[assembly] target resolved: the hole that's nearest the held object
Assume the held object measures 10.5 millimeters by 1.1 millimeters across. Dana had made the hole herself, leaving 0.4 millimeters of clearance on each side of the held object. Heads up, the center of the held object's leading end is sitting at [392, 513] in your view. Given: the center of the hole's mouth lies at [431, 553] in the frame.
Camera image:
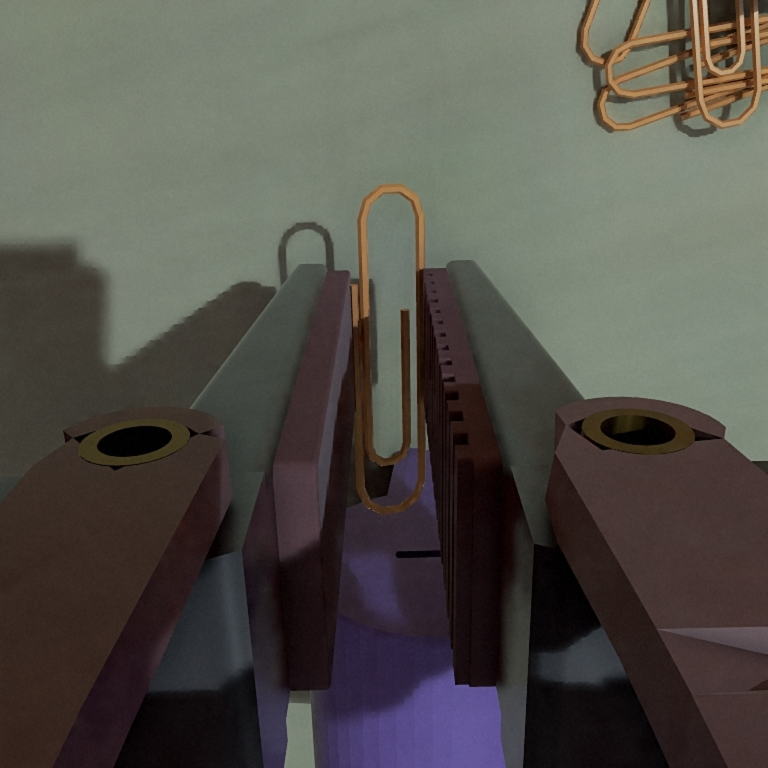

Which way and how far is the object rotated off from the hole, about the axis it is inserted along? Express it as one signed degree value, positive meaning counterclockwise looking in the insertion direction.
+14°

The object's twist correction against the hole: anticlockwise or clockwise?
The twist correction is clockwise.

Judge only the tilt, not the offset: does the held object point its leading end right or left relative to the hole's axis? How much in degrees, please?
0°

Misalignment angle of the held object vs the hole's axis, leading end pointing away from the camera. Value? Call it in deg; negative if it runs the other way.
-1

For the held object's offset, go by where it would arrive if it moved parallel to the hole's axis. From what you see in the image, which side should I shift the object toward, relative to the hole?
The right

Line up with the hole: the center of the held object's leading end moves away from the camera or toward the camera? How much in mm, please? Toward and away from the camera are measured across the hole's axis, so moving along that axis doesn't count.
Away, 1.7 mm

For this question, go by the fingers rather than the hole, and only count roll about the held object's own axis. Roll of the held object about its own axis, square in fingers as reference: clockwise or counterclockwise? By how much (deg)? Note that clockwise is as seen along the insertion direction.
Counterclockwise, 15°
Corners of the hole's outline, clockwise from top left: [394, 551], [468, 549], [469, 556], [395, 558]
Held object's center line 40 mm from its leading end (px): [386, 240]
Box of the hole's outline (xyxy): [394, 549, 469, 558]
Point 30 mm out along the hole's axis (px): [432, 368]
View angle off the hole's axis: 57°
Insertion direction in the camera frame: [0.02, 0.93, 0.37]
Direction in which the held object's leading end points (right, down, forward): [0.02, 0.93, 0.36]
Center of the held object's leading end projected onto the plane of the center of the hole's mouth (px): [393, 560]
